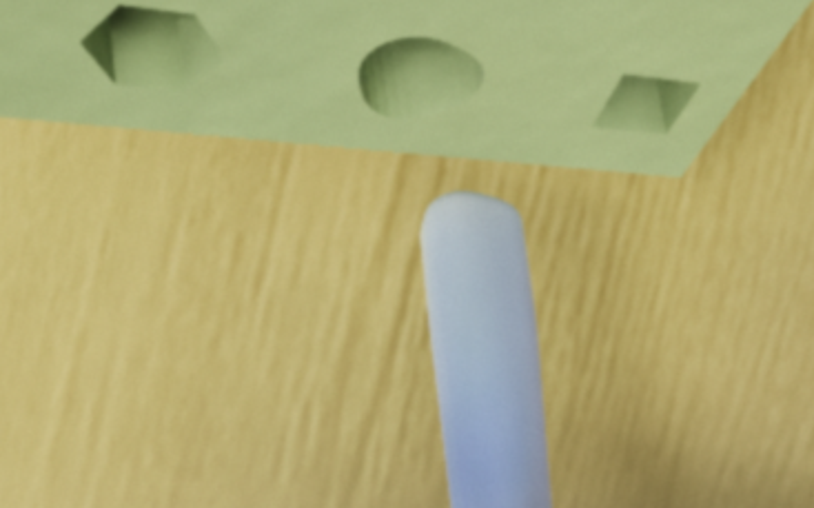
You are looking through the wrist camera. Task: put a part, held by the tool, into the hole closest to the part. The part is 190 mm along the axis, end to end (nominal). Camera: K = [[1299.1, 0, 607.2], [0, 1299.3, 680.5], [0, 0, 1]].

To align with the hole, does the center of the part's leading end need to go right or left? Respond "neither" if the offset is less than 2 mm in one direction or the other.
Left

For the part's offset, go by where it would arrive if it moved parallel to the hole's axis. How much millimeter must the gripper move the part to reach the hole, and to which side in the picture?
3.9 mm to the left

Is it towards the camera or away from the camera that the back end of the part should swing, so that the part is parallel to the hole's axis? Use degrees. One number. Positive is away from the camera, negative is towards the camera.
1

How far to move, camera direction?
5.7 mm toward the camera.

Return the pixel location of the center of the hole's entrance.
[418, 80]

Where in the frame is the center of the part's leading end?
[465, 208]

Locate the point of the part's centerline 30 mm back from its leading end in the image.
[493, 412]

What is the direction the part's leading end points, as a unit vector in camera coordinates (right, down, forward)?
[-0.14, -0.97, 0.18]

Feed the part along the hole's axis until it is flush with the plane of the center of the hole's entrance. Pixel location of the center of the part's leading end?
[450, 102]

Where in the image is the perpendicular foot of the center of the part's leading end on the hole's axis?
[434, 189]

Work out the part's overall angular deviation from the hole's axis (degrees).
1 degree
